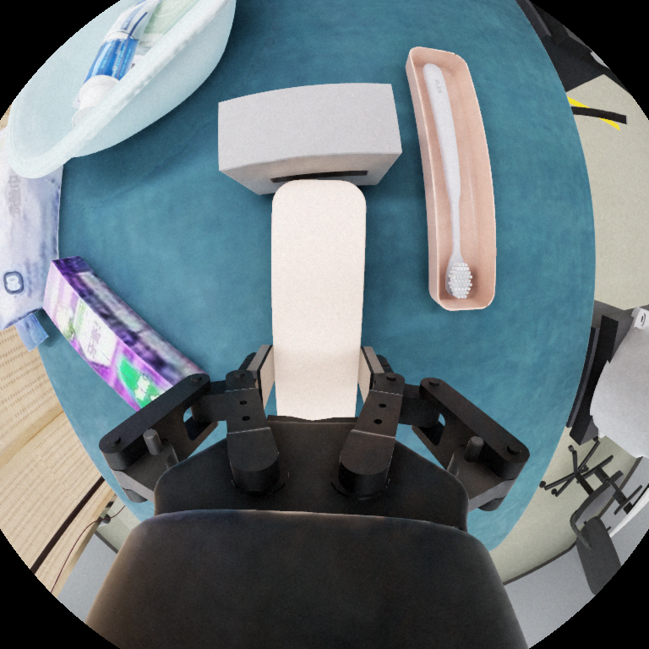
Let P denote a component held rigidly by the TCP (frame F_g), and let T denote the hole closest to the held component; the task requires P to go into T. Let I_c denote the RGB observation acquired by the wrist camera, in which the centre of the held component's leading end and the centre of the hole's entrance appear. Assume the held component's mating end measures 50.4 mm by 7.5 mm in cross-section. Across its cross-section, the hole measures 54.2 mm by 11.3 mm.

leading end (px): (319, 181)
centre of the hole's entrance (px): (319, 175)
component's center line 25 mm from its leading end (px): (318, 224)
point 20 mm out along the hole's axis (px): (322, 209)
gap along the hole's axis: 4.2 mm
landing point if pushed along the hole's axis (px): (318, 174)
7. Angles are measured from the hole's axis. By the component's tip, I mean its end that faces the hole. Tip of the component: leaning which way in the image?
Right
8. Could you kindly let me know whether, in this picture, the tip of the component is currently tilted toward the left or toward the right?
The tip is tilted toward the right.
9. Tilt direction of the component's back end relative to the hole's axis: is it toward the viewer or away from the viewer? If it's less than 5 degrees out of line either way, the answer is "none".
none
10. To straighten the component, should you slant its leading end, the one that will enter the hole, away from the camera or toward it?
toward
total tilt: 6 degrees
